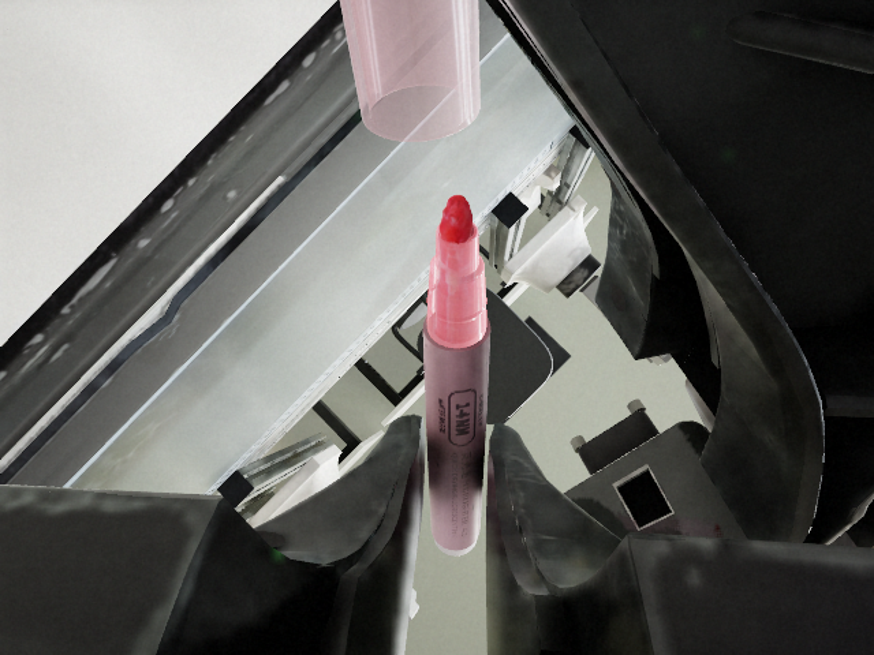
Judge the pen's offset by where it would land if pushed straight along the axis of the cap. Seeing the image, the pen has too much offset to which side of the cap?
The right

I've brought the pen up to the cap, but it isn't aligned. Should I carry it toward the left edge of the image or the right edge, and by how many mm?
The left edge, 3.6 mm

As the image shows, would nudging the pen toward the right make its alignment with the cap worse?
Yes

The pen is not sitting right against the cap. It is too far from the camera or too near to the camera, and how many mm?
Too far from the camera, by 9.9 mm.

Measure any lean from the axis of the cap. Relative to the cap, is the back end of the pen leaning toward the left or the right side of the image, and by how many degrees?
Toward the left side, 3.3 degrees
